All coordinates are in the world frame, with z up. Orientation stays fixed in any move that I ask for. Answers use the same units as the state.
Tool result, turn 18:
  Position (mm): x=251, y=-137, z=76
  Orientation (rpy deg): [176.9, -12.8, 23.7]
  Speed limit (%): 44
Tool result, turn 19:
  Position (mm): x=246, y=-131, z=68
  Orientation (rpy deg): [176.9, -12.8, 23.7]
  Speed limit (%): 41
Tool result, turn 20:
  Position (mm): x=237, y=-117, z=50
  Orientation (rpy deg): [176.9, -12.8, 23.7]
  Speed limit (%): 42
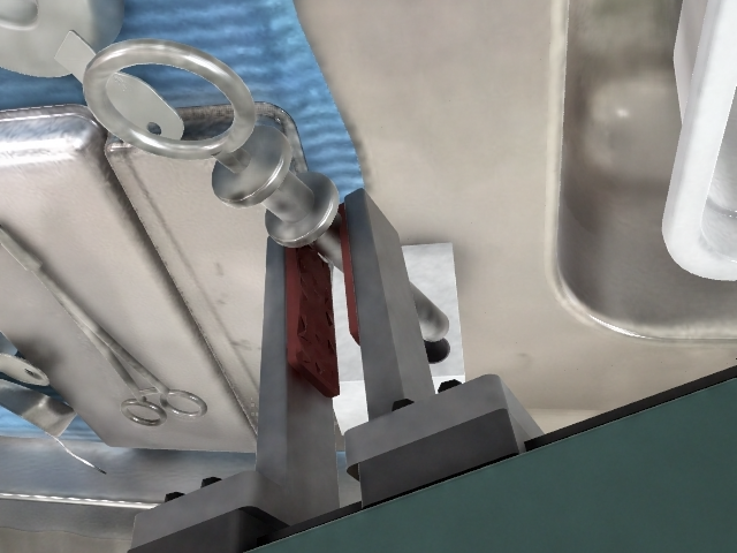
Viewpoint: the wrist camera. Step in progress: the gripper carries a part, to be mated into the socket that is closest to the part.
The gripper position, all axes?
x=237, y=-117, z=50

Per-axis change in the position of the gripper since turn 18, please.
x=-14, y=20, z=-26
